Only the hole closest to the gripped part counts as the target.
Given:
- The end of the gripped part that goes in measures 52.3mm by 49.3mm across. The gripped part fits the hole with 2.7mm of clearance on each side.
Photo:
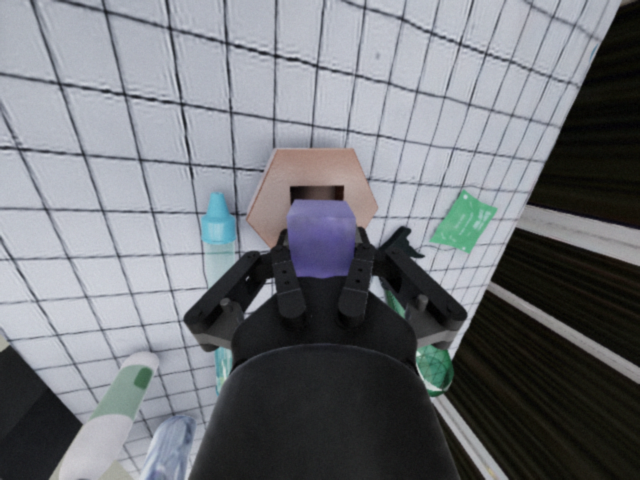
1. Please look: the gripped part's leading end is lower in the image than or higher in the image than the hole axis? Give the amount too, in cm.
lower, 0.79 cm
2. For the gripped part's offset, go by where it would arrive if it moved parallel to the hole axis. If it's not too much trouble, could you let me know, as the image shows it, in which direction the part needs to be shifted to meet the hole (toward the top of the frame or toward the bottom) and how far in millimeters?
Toward the top of the frame, 7.9 mm
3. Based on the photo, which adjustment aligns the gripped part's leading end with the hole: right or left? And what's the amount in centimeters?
right, 0.08 cm
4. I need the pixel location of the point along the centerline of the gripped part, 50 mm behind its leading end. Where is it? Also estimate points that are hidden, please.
(319, 248)
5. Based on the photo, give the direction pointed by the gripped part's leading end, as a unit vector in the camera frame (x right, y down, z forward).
[0.02, -0.41, 0.91]
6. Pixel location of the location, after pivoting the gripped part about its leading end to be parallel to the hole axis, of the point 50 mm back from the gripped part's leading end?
(338, 248)
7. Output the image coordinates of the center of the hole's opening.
(317, 213)
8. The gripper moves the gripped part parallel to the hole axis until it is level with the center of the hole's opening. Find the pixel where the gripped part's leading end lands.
(317, 221)
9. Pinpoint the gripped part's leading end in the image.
(320, 225)
